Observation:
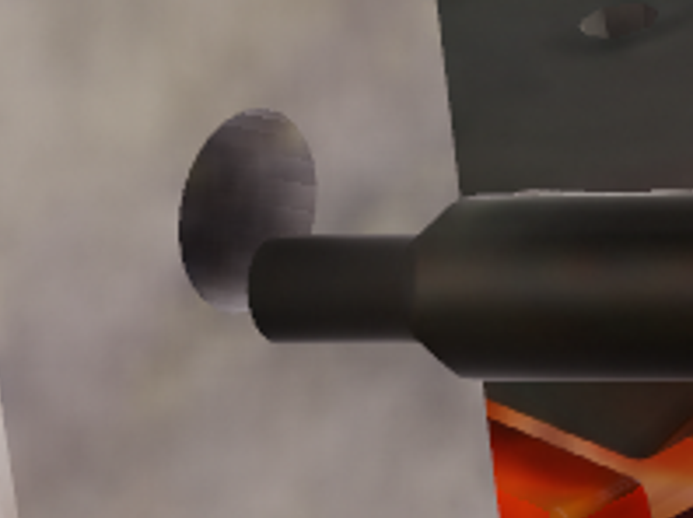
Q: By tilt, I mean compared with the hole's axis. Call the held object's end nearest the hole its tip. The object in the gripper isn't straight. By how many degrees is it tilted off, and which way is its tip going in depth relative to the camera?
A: 3°, tip toward the camera
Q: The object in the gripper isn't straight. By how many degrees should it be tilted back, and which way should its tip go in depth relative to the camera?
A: 3°, tip away from the camera
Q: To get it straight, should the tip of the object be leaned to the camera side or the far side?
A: Lean it 3° to the far side.
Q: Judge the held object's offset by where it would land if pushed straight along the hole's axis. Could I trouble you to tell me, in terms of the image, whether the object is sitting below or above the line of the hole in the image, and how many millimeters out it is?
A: Below, 3.9 mm
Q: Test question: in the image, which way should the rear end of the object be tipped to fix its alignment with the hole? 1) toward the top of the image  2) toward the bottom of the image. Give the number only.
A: 2
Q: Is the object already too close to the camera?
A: Yes
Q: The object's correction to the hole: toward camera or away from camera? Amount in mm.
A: Away from camera, 1.4 mm.
